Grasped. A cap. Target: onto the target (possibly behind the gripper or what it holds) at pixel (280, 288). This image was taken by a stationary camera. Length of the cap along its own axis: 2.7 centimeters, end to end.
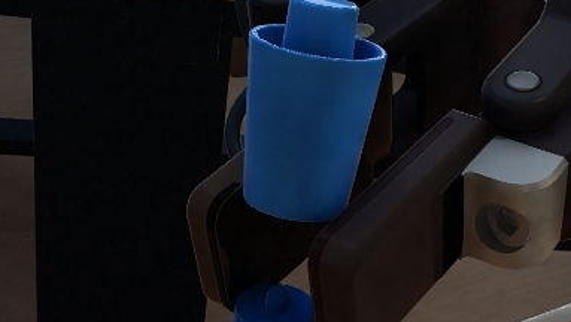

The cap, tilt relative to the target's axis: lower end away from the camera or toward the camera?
toward

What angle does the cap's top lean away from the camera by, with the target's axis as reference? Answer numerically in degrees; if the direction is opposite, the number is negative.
8.9

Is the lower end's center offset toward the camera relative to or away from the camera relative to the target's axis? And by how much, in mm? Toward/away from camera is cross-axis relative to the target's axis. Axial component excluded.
0 mm
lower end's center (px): (294,202)
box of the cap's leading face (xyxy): [242, 182, 346, 223]
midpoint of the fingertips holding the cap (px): (268,283)
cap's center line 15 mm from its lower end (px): (310,95)
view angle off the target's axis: 55.4°
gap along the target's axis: 14 mm
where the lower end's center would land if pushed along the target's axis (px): (282,287)
